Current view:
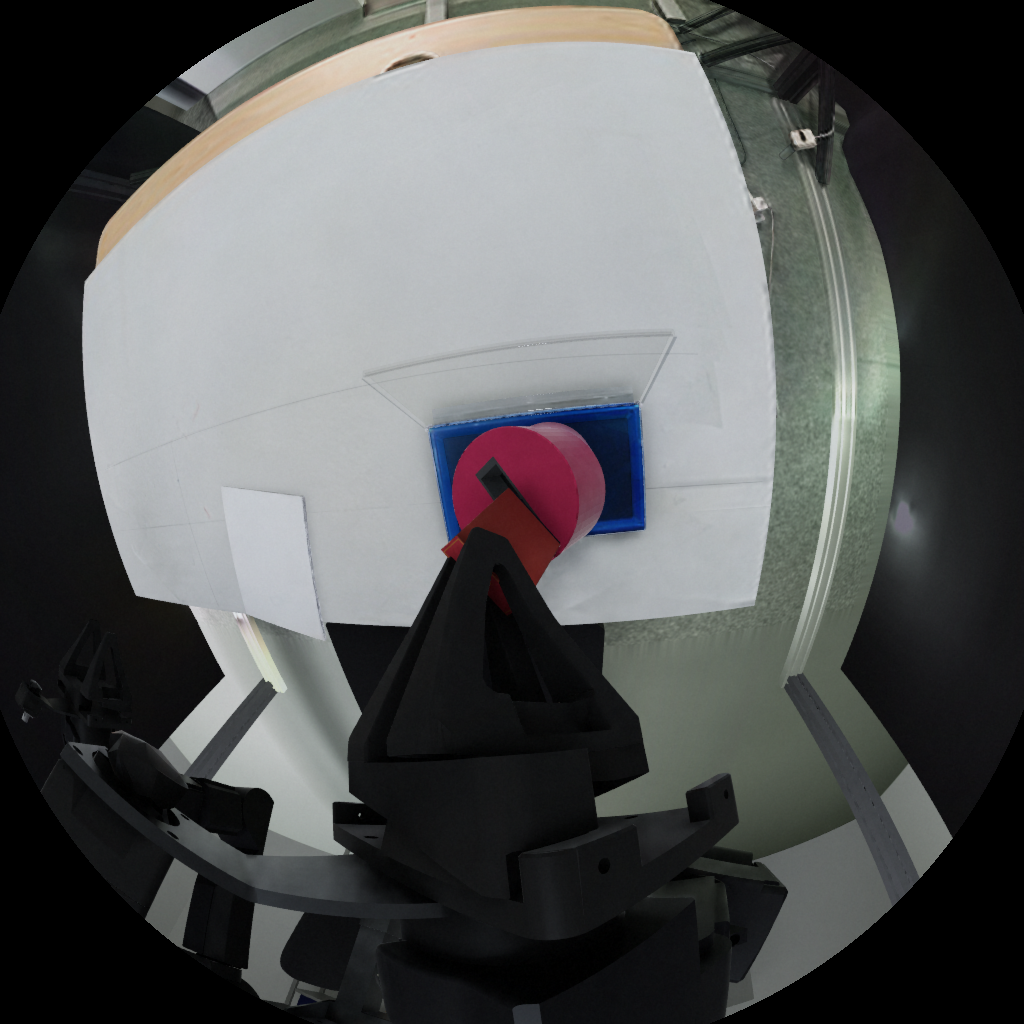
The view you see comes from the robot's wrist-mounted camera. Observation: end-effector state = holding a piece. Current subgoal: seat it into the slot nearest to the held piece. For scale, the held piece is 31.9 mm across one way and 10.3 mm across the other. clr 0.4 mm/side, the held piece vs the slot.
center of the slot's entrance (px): [509, 500]
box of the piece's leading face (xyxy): [494, 486, 561, 554]
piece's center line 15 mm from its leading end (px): [514, 538]
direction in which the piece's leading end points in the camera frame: [0.39, -0.42, 0.82]
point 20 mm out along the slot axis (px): [484, 507]
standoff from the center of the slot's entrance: 6.7 mm
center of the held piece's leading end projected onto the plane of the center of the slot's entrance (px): [535, 518]
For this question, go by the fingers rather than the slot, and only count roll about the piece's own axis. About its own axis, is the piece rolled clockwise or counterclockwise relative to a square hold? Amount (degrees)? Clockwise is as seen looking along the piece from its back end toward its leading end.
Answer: 0°
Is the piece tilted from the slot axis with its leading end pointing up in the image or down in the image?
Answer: up
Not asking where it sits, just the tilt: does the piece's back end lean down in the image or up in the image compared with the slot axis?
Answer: down
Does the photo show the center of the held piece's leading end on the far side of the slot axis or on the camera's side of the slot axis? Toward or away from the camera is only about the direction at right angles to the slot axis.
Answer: camera's side
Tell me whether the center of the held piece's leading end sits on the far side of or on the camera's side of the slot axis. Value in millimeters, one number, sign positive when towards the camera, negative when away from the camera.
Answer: 9.2
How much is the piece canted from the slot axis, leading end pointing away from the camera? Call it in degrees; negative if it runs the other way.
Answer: 0
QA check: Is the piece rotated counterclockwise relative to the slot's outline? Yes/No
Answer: No
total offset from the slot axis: 14.7 mm
